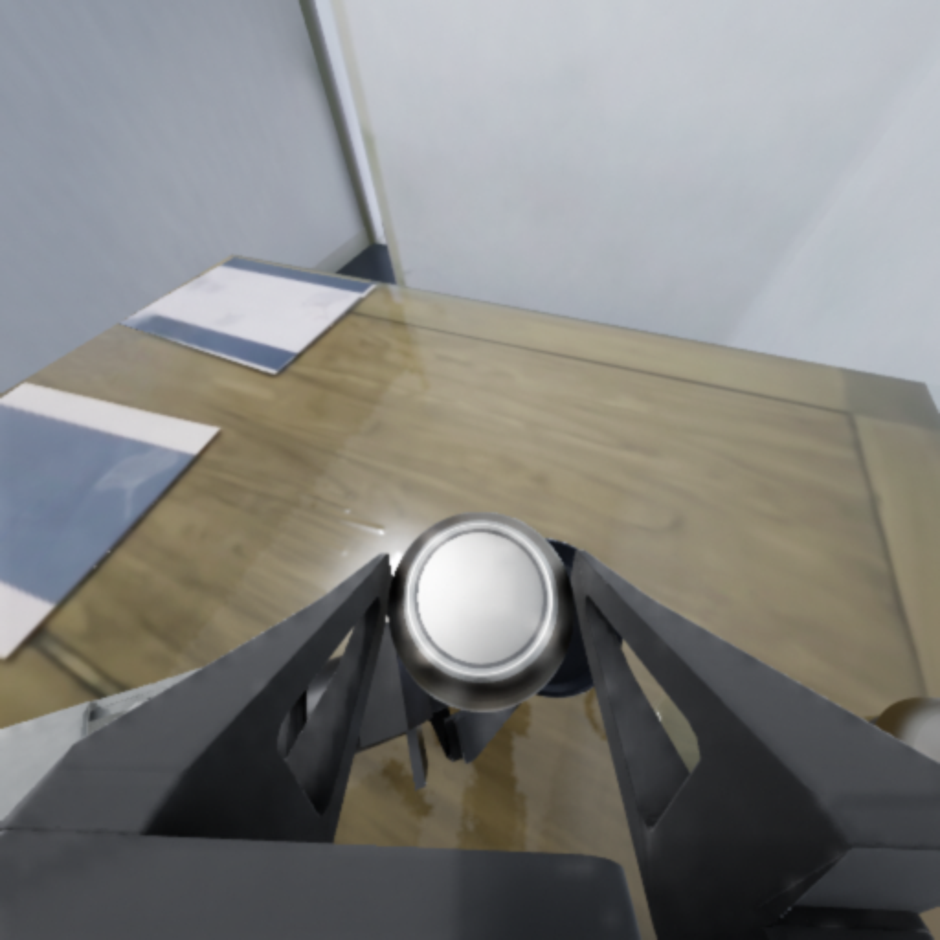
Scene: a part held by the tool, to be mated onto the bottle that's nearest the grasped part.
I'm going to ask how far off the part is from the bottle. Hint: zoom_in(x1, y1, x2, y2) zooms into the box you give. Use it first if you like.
zoom_in(280, 390, 710, 820)
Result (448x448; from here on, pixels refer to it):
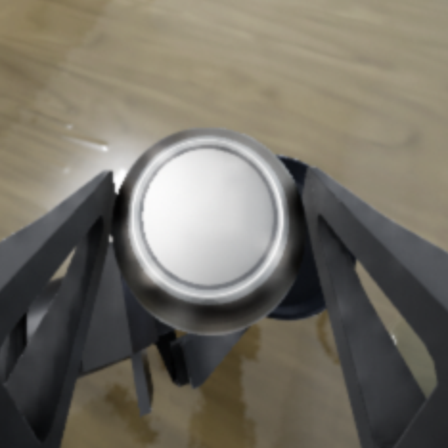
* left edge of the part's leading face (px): (115, 218)
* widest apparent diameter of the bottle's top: 173 px
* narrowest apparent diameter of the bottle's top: 150 px
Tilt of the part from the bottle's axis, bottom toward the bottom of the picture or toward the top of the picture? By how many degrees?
down, 1°
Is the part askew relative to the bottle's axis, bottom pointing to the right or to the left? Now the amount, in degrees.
left, 1°
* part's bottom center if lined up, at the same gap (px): (285, 217)
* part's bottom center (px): (207, 218)
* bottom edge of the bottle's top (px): (289, 322)
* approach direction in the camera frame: [0.06, 0.54, 0.84]
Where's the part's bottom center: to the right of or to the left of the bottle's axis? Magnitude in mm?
left, 26.1 mm
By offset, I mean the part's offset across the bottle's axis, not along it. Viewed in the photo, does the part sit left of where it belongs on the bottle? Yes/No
Yes
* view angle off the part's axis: 12°
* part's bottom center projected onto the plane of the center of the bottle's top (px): (209, 227)
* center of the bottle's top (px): (277, 226)
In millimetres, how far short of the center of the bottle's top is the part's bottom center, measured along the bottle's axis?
Hard to tell from nearly end-on: probably 13 to 28 mm. A side view would help.
